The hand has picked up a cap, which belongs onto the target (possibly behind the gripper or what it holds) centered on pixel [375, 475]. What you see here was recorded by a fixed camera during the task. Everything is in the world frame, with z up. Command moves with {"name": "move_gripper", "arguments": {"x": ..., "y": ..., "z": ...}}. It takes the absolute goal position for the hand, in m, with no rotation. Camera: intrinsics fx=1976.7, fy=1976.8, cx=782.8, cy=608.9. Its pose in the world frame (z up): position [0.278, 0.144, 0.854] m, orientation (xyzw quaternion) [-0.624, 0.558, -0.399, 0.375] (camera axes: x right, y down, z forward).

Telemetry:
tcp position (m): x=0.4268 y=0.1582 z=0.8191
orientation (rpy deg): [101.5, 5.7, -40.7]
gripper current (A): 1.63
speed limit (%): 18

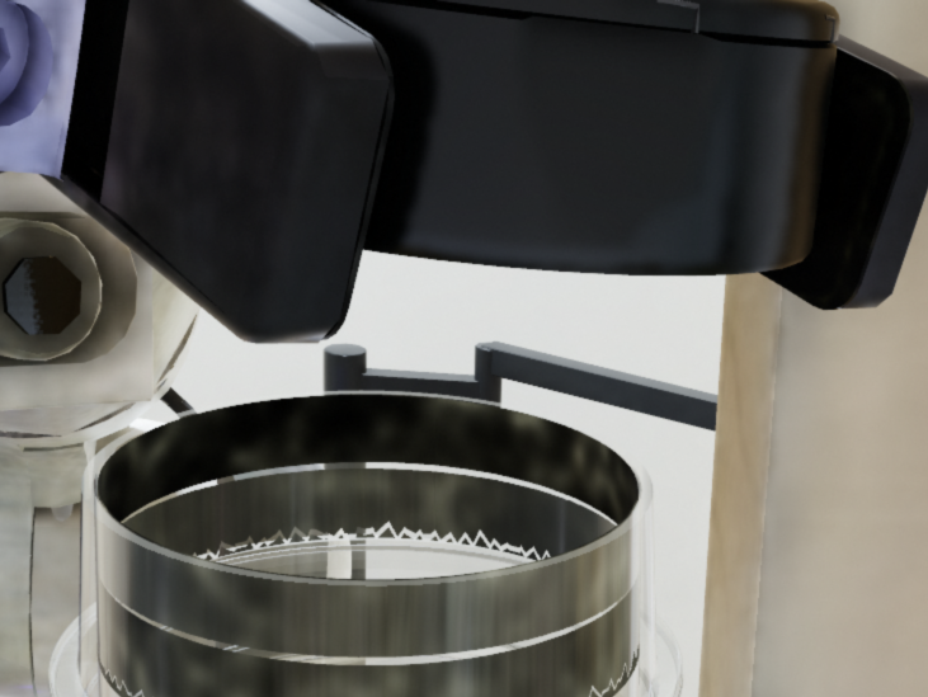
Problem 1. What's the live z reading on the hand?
0.8191
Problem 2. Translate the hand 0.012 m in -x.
{"name": "move_gripper", "arguments": {"x": 0.4148, "y": 0.1582, "z": 0.8191}}
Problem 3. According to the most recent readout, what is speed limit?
18%
